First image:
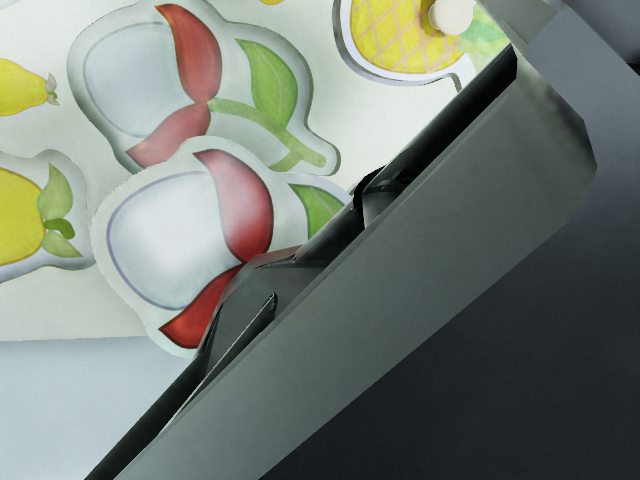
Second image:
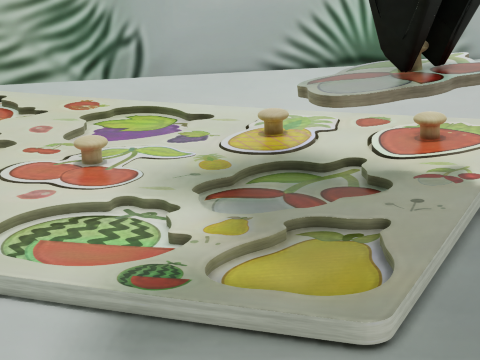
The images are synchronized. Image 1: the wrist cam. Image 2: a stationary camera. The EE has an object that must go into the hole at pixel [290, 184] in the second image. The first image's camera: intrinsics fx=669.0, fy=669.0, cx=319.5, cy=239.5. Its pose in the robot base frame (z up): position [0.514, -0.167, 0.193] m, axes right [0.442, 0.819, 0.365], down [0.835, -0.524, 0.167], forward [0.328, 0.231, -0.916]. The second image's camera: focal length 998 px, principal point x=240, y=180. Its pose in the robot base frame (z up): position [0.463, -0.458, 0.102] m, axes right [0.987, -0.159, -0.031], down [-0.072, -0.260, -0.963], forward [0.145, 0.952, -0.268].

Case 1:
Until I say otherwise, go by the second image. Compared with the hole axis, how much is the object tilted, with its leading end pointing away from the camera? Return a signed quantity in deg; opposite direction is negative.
-1
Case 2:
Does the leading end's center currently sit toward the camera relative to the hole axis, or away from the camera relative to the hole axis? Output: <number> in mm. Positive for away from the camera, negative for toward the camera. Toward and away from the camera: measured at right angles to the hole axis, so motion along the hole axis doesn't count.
-7.4
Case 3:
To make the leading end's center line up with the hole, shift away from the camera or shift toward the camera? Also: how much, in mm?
away, 7.4 mm
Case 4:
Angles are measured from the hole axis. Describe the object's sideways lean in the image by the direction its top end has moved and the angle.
Left, 5°
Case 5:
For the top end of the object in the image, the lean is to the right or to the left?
left
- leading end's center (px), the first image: x=257, y=268
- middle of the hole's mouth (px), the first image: x=213, y=108
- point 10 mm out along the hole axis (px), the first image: x=221, y=107
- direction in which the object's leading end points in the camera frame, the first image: [-0.36, -0.09, 0.93]
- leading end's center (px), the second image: x=400, y=83
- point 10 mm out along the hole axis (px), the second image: x=289, y=156
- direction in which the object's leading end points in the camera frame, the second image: [0.11, 0.96, 0.25]
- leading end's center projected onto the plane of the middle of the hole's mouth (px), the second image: x=398, y=189
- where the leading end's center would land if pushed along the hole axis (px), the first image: x=221, y=242
